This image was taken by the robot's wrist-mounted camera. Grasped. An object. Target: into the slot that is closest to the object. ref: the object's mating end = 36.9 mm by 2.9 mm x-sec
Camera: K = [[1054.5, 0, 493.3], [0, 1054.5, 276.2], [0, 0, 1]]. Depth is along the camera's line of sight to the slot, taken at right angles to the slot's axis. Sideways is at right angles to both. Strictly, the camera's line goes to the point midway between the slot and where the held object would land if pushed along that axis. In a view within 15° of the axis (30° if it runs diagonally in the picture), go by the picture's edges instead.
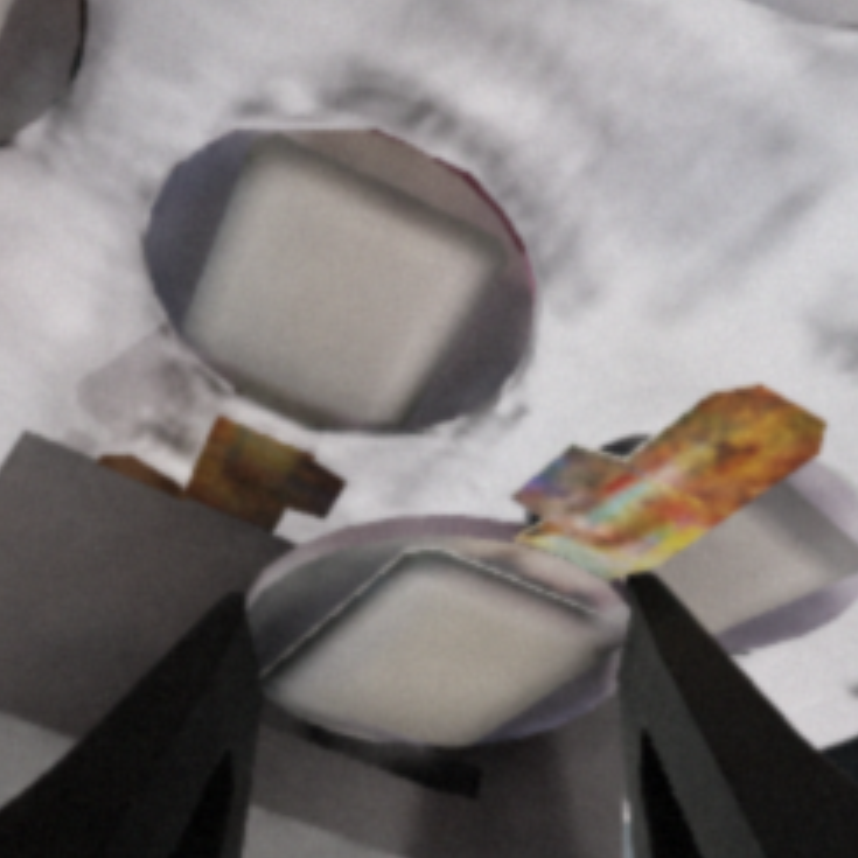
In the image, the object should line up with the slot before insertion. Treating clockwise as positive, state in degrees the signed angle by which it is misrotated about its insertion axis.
-9°
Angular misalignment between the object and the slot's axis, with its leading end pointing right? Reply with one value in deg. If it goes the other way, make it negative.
-7
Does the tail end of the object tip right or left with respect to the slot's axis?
right
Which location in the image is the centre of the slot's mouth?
(334, 731)
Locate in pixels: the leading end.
(340, 723)
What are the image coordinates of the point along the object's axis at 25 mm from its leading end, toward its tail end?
(461, 632)
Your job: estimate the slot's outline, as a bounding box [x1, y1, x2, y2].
[175, 655, 482, 798]
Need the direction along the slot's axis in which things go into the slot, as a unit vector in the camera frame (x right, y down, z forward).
[-0.46, 0.66, 0.60]
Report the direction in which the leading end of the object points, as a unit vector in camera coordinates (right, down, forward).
[-0.58, 0.60, 0.55]
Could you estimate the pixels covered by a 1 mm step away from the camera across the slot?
8.0
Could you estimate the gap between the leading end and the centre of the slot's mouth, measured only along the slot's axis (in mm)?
2
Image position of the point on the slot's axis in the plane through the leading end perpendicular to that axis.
(341, 724)
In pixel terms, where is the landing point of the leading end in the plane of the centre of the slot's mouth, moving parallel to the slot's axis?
(333, 730)
